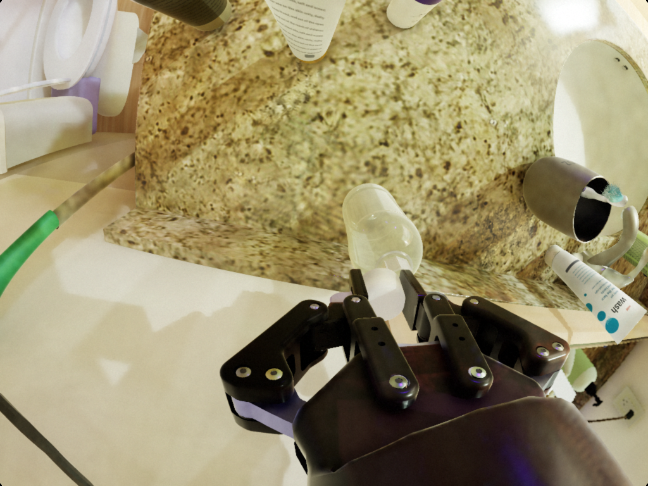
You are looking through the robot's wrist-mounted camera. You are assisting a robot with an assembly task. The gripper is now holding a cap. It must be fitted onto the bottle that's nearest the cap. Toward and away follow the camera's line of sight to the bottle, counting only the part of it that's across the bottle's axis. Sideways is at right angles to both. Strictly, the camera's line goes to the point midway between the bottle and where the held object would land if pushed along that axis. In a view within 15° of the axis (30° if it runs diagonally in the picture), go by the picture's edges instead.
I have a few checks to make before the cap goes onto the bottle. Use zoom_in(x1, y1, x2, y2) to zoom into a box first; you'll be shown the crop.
zoom_in(300, 220, 430, 350)
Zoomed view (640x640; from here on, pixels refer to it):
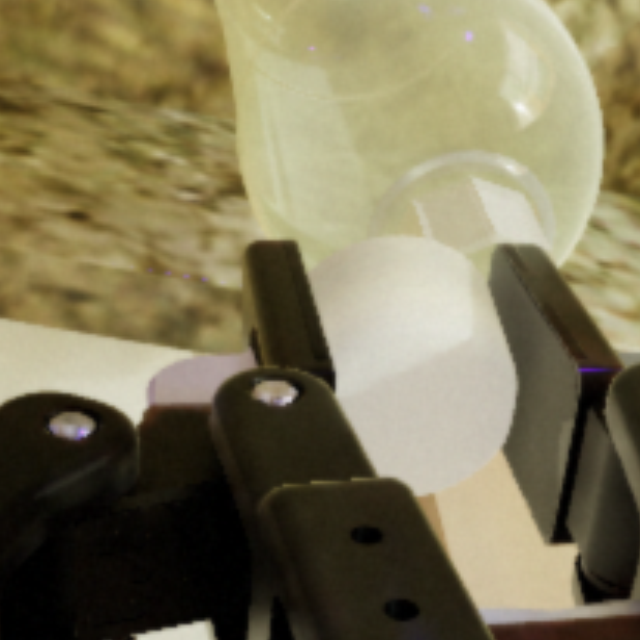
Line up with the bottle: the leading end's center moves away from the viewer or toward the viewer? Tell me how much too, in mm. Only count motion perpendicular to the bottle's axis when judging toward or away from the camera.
6 mm away
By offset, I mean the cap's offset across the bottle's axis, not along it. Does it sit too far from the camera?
No.
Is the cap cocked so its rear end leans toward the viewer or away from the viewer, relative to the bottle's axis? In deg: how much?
0 degrees
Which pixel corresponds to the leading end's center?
(387, 327)
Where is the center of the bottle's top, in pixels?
(488, 307)
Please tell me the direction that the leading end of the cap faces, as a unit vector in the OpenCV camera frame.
[0.03, -0.44, 0.90]
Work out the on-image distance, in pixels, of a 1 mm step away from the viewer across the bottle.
6.0
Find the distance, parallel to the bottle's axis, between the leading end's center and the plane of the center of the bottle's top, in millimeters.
4 mm
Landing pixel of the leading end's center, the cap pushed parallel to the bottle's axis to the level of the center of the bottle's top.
(382, 308)
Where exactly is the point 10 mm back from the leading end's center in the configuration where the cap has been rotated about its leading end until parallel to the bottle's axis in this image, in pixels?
(400, 373)
